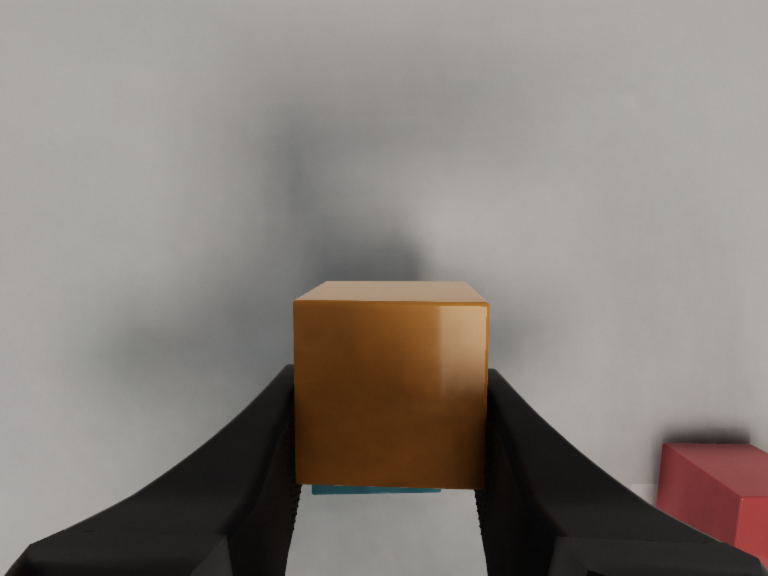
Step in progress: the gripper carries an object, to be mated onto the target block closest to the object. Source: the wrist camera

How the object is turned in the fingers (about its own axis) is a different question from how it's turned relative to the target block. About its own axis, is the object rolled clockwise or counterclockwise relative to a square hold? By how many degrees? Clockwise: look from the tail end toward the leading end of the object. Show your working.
Across its leading end, its midline runs from (325, 348) to (464, 350)
Square in the fingers, that would run from (325, 346) to (463, 352)
So it's rolled about 1° counterclockwise
Final answer: 1 degree counterclockwise

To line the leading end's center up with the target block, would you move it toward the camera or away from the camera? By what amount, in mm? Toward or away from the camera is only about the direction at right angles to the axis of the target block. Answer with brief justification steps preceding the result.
Leading end at (394, 349), target block at (378, 432)
Gap along the axis ≈ 3.6 mm
Pushed straight on, it lands at (393, 346)
Its miss has a component of 79.2 px toward the camera
Scale that way ≈ 3.21 px/mm
Offset = 79.2 / 3.21 = 24.7 mm
Final answer: 24.7 mm away

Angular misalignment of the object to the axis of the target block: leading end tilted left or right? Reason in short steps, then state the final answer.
Leading end at (394, 349)
30 mm back along its center line: (390, 382)
If it were straight, that would be at (408, 381)
The difference has a component of 16.9 px left
At about 4.4 px/mm, that's 16.9 / 4.4 = 3.8 mm
Its tail end leans asin(3.8 / 30) = 7° that way, so its leading end points right
Final answer: Right
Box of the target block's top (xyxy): [310, 367, 447, 497]
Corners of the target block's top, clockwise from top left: (311, 367), (447, 367), (442, 494), (310, 497)
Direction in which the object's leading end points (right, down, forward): [0.05, -0.12, 0.99]
